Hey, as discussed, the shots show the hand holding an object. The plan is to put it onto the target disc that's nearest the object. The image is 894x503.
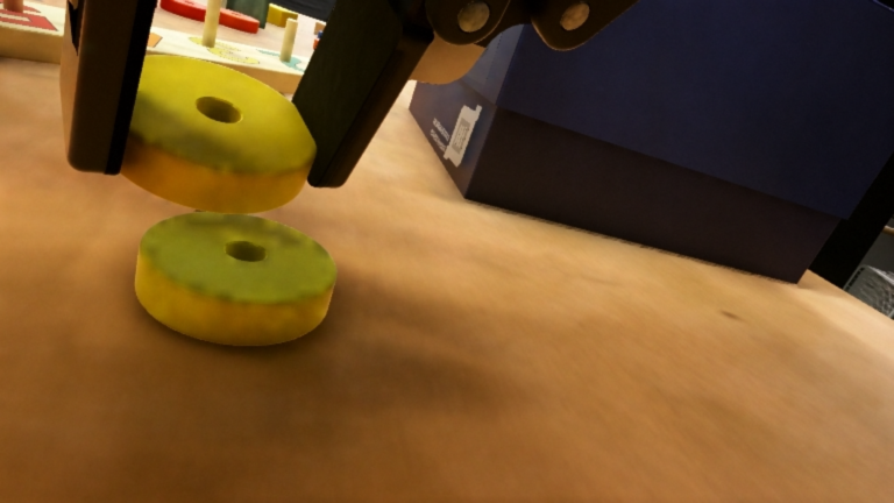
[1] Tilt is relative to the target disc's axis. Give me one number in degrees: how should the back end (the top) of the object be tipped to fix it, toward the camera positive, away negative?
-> -15°

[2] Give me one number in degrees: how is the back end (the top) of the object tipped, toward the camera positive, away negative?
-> +15°

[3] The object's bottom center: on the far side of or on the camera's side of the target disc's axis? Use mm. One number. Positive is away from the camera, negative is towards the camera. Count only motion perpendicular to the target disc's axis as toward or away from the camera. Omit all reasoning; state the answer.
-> 8.2

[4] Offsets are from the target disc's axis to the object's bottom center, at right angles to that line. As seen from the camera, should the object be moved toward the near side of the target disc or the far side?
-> near

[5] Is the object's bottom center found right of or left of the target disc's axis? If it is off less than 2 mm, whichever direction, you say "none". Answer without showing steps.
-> Left

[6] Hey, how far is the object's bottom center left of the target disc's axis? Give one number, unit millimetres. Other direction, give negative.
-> 9.6

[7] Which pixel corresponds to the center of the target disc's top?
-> (246, 250)

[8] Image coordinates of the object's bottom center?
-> (208, 151)

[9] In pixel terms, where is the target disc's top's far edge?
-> (249, 213)

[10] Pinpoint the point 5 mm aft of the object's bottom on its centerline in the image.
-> (214, 129)

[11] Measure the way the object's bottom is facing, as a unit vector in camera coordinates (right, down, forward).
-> [-0.45, 0.71, 0.54]

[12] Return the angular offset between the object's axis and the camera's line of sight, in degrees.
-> 57°

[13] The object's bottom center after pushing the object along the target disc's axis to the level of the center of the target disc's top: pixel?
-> (196, 223)

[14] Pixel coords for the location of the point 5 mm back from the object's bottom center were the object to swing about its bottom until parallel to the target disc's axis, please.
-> (212, 126)

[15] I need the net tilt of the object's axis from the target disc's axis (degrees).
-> 15°
